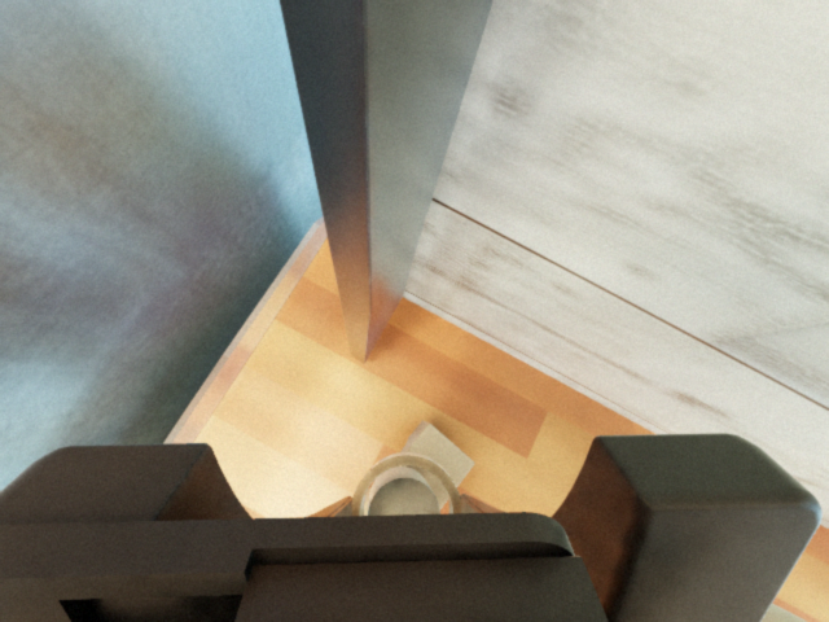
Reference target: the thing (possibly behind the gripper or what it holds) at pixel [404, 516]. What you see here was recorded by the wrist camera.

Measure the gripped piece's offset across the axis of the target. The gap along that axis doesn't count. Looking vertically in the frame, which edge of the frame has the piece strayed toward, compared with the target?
The top edge

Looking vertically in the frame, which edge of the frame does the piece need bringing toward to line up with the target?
The bottom edge

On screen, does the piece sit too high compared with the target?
Yes

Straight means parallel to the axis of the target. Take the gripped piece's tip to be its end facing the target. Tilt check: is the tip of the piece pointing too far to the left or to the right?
right
